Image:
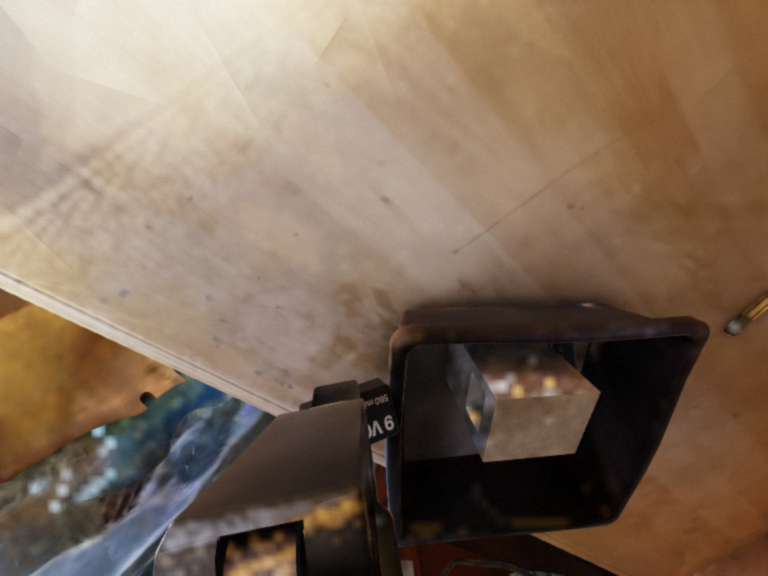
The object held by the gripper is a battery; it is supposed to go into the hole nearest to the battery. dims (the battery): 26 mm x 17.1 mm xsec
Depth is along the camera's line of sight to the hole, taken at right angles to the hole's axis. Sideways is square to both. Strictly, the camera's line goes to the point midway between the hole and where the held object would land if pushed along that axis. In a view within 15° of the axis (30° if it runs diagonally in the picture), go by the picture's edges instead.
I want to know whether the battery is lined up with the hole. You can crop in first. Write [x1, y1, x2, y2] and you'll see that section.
[340, 340, 510, 510]
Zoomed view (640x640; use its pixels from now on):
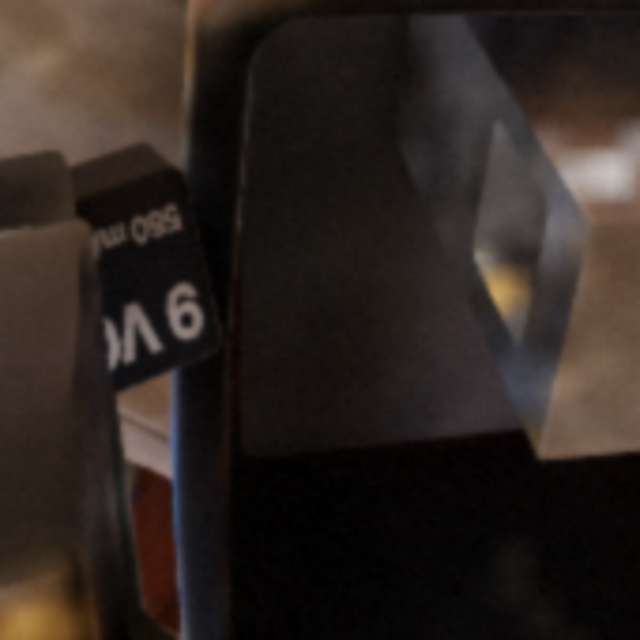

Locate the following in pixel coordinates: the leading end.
[187, 238]

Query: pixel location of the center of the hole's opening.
[507, 231]

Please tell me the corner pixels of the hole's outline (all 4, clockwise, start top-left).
[496, 114], [550, 206], [519, 353], [471, 252]

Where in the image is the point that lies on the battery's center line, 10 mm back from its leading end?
[121, 263]

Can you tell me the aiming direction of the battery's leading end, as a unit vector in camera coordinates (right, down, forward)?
[0.93, -0.22, 0.31]

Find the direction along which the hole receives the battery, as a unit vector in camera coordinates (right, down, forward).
[0.99, -0.03, 0.11]

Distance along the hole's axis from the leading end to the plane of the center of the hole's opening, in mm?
46.1 mm

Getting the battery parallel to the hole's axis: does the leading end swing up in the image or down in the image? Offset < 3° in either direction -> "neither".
down

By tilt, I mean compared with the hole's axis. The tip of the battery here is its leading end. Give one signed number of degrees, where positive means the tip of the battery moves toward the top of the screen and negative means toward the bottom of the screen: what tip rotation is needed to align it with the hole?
-15

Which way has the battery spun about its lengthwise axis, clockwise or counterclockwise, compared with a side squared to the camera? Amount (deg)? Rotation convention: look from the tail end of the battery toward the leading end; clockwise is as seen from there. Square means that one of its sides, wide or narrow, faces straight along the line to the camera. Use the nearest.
24° clockwise

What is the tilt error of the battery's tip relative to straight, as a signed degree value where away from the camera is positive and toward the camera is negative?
+7°

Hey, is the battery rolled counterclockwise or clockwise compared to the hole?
counterclockwise
